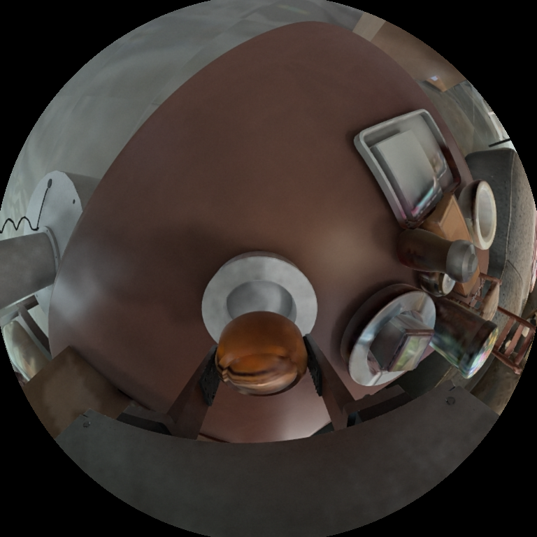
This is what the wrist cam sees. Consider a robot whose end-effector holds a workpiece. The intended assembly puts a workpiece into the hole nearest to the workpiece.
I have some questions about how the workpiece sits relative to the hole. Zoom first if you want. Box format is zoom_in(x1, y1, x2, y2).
zoom_in(170, 260, 320, 410)
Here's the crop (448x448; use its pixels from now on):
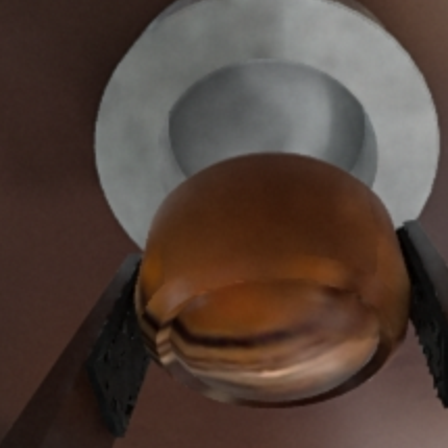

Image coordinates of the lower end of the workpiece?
(271, 241)

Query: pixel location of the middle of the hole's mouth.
(267, 165)

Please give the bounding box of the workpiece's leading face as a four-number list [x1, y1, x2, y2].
[158, 149, 384, 311]

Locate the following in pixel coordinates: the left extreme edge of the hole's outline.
(157, 166)

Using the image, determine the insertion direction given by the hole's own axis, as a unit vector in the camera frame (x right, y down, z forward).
[-0.05, -0.24, 0.97]

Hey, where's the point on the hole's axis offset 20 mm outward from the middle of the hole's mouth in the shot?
(268, 197)

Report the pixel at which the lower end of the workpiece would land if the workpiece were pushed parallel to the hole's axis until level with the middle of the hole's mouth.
(270, 185)

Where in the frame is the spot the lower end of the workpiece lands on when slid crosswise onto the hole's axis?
(269, 218)

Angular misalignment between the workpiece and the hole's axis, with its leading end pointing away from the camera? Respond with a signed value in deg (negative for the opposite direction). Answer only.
-9

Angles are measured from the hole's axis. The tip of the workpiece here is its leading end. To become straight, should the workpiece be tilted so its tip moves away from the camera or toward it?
It should be tilted so its tip moves away from the camera.

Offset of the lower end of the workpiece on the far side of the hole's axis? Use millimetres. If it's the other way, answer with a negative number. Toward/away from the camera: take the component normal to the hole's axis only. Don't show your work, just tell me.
7.7

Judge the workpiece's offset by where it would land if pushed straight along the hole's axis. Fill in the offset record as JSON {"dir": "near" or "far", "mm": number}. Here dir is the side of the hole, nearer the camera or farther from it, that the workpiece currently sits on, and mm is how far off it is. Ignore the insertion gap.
{"dir": "far", "mm": 7.7}

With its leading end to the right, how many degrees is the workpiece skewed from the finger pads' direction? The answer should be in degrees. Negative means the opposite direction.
0
